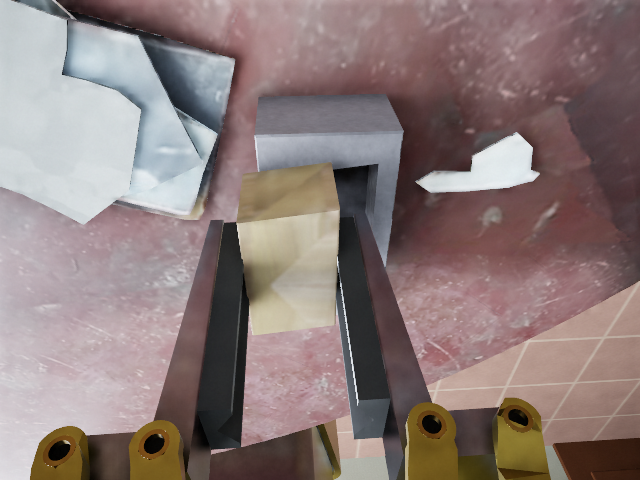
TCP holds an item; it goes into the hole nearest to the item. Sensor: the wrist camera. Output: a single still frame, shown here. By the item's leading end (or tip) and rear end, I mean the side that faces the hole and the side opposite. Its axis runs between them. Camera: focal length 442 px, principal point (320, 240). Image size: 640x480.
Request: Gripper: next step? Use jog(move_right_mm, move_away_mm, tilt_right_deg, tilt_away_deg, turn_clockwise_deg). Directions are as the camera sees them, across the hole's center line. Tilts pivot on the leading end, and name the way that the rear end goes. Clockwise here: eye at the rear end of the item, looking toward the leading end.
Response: jog(15.6, 3.6, 0, 0, 0)

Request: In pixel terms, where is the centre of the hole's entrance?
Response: (331, 228)

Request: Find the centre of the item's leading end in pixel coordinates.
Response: (289, 226)

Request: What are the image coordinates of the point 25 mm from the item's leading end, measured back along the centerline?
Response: (291, 272)

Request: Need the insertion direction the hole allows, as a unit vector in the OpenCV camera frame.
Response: [-0.07, -0.63, 0.78]

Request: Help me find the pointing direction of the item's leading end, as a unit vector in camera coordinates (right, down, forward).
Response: [-0.07, -0.63, 0.78]

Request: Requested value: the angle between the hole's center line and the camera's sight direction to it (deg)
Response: 38°

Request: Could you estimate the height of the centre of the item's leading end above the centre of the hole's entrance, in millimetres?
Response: 1.4 mm

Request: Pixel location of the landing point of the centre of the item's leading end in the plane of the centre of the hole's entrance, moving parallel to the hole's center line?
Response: (289, 224)
